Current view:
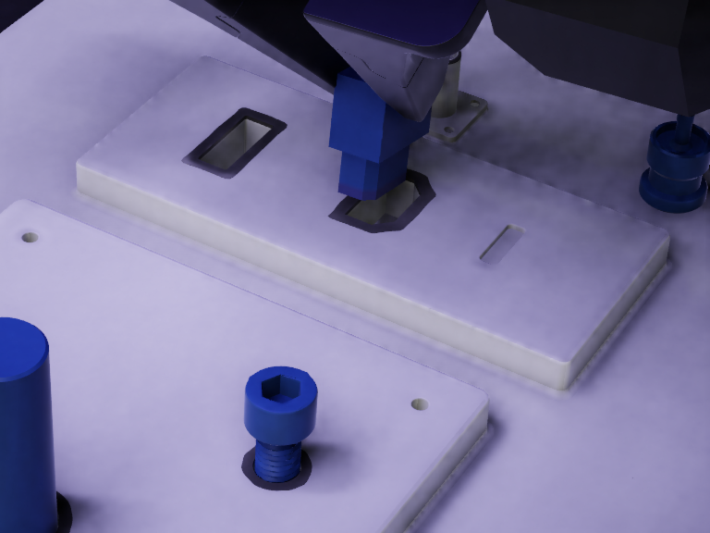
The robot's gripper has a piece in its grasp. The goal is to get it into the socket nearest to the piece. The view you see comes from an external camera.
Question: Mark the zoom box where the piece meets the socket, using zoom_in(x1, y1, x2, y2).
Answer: zoom_in(250, 50, 470, 270)
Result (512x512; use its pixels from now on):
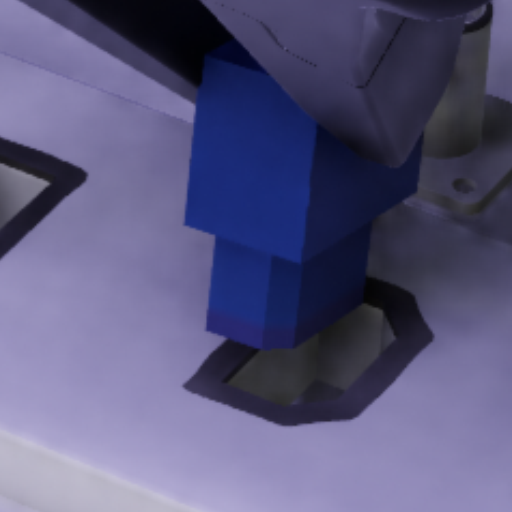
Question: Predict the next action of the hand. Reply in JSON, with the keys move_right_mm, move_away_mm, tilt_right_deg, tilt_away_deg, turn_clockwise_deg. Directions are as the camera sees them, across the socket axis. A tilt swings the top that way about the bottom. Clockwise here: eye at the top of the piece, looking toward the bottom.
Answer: {"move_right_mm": 2.9, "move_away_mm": -0.7, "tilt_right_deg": -2, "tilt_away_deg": -12, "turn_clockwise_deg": 0}
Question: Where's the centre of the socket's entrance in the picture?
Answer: (320, 346)
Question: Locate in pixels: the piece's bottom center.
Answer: (289, 313)
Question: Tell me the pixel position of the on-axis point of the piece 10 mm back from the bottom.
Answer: (300, 212)
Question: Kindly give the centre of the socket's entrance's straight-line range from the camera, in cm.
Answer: 47.4 cm
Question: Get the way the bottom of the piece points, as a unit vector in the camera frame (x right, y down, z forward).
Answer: [-0.09, 0.89, 0.45]
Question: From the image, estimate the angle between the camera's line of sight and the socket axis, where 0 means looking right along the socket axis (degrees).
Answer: 53
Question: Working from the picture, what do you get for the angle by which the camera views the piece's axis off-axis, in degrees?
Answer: 65
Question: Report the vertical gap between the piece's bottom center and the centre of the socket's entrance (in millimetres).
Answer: 2.9
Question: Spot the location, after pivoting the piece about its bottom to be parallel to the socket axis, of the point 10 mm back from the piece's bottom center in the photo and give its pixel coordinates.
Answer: (296, 223)
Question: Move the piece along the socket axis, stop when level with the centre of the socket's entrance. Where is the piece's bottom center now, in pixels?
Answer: (288, 339)
